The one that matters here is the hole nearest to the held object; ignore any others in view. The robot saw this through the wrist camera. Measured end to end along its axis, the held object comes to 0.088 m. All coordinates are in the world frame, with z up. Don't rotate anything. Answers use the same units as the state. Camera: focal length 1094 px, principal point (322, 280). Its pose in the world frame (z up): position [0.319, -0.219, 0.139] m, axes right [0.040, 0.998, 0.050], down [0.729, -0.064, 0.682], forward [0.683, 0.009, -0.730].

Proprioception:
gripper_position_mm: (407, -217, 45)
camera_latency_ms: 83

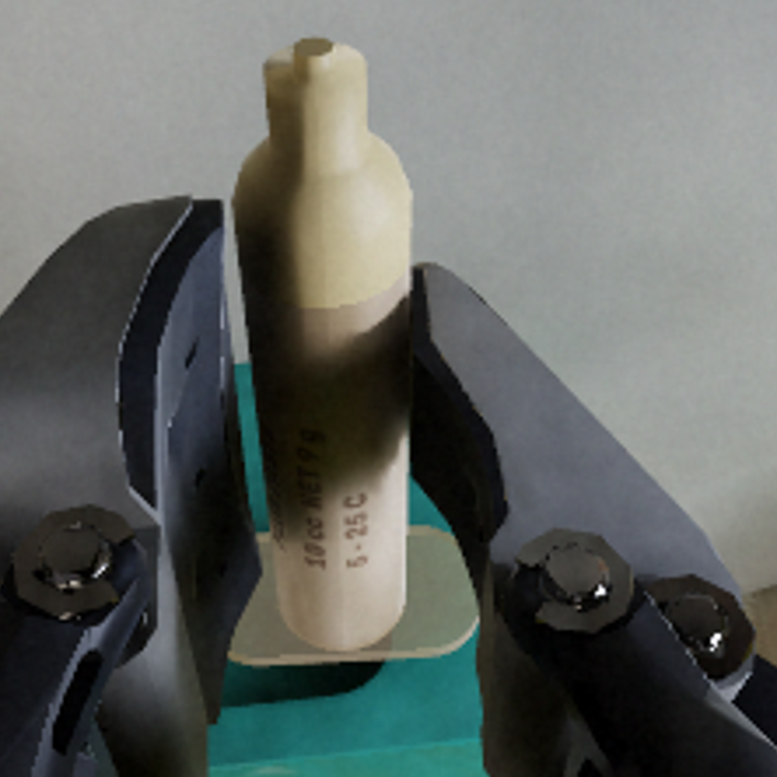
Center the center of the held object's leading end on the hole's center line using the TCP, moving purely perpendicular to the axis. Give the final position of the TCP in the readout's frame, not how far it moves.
(409, -231, 45)

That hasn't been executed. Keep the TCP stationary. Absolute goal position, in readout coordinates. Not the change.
(407, -217, 45)

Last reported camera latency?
83 ms
